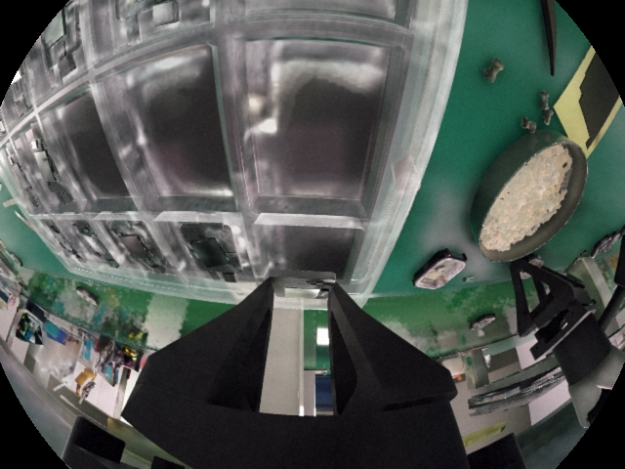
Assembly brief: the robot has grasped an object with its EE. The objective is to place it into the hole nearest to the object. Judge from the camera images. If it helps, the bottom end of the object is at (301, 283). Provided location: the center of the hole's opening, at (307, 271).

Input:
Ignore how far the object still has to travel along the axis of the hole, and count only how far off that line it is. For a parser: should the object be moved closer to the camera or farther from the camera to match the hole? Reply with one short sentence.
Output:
It should be moved closer to the camera.

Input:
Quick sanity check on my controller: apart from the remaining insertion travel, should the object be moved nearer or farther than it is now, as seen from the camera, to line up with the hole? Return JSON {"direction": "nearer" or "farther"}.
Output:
{"direction": "nearer"}

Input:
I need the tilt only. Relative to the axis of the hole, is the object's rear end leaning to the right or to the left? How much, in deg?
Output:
1° left

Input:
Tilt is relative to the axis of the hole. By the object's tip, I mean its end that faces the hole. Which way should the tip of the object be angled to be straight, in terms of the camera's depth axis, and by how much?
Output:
Away from the camera, 14°

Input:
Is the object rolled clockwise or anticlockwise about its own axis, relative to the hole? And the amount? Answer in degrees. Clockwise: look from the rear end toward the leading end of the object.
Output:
0°
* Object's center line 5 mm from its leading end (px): (301, 293)
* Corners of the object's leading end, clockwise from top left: (267, 268), (336, 271), (327, 293), (276, 291)
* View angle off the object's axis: 73°
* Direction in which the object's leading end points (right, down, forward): [0.03, -0.88, 0.48]
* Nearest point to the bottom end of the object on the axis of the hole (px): (307, 281)
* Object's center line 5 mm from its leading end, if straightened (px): (301, 292)
